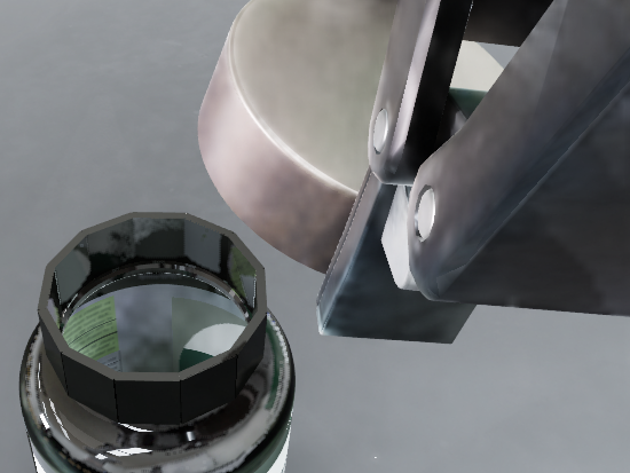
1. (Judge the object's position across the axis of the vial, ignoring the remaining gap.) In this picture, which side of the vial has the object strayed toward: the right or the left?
It has strayed toward the right.
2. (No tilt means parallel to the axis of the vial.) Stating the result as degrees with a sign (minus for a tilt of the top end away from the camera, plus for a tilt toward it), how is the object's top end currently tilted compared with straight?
+6°
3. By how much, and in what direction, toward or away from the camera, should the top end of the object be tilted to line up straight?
6° away from the camera
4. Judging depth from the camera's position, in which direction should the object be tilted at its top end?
Away from the camera's position
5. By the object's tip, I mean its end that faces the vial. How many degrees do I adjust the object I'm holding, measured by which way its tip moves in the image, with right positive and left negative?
16°
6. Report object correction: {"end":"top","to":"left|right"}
{"end":"top","to":"left"}
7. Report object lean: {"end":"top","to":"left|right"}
{"end":"top","to":"right"}
